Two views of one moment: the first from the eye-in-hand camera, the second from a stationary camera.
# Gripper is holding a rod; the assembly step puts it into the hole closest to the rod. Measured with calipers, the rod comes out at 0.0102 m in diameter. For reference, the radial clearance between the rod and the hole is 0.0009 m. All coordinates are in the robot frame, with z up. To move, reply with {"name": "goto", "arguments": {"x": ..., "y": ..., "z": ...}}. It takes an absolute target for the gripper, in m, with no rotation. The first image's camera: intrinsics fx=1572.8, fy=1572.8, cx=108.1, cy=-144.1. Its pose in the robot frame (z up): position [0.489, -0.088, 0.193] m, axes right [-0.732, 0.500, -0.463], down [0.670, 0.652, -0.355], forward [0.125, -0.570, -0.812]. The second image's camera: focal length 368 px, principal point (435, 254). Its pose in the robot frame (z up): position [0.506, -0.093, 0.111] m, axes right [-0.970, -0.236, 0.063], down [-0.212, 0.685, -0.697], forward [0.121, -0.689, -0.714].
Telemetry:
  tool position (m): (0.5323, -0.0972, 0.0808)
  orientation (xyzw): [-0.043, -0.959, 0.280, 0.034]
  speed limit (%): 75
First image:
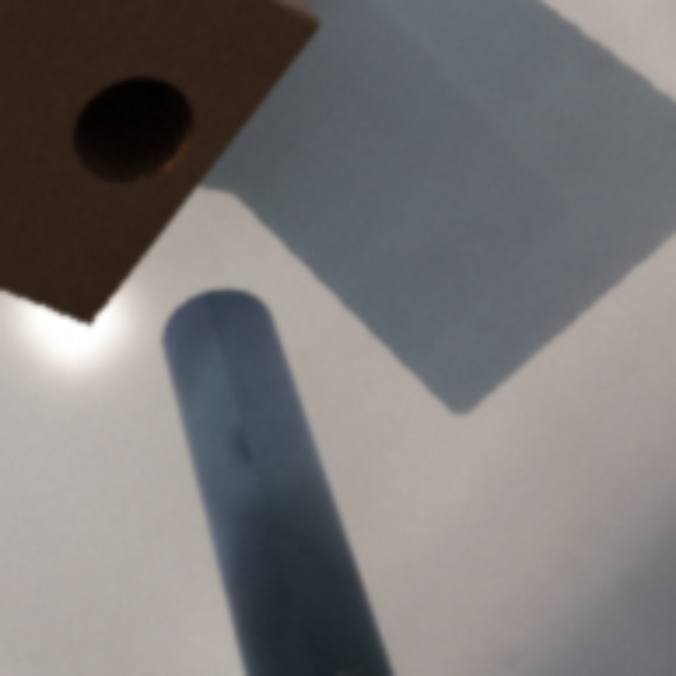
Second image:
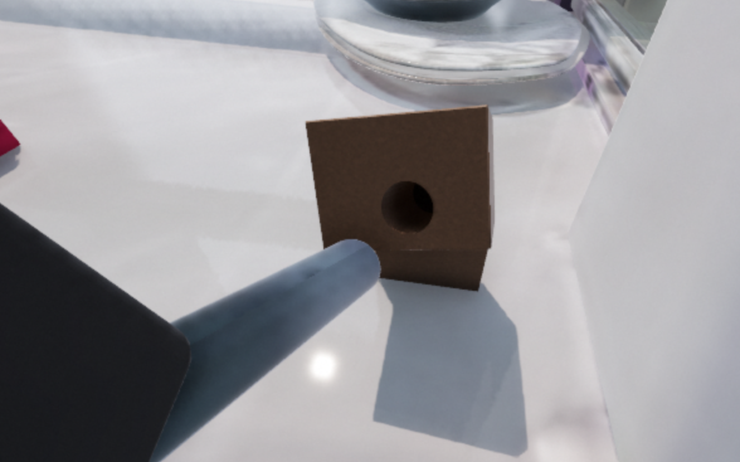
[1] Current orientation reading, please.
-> [-0.043, -0.959, 0.280, 0.034]
